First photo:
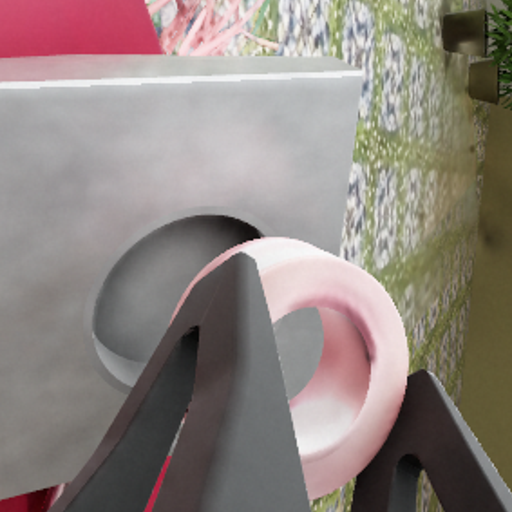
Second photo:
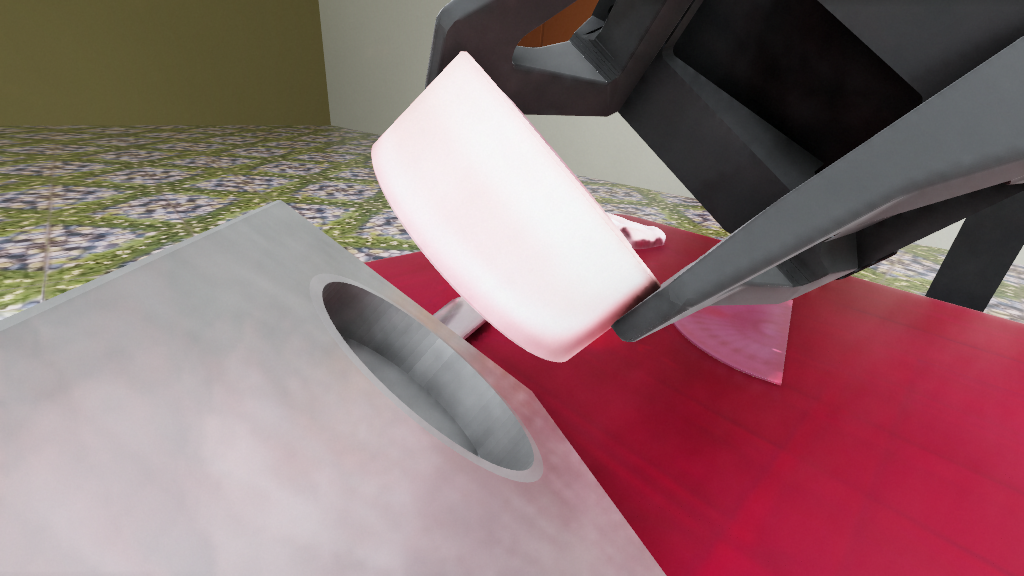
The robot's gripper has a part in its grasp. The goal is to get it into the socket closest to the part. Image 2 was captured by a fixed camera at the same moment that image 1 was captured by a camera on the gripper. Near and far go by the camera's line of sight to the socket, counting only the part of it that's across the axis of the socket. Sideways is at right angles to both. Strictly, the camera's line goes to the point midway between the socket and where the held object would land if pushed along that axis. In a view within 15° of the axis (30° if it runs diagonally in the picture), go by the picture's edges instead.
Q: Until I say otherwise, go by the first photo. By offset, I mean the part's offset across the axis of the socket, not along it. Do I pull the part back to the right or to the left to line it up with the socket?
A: left

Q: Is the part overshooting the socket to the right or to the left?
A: right

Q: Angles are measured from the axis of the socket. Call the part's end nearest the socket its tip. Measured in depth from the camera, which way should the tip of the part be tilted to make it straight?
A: Toward the camera

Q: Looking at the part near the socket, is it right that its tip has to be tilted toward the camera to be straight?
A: Yes

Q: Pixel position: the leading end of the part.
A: [267, 345]

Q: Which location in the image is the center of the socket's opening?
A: [192, 306]

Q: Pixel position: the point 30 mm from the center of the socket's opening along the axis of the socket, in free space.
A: [244, 395]

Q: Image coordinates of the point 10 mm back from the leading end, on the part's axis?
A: [288, 363]

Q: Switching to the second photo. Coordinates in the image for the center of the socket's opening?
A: [435, 368]

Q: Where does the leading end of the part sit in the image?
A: [481, 250]

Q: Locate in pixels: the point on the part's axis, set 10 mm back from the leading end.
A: [527, 208]

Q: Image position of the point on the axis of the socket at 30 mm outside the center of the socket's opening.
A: [548, 240]

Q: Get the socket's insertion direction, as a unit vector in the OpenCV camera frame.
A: [-0.66, 0.75, -0.01]

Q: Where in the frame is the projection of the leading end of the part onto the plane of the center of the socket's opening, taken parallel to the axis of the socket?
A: [396, 346]

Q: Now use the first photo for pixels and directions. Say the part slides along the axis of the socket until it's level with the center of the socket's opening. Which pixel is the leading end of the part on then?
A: [229, 290]

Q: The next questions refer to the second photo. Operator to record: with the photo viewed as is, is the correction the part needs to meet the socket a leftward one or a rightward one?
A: Rightward
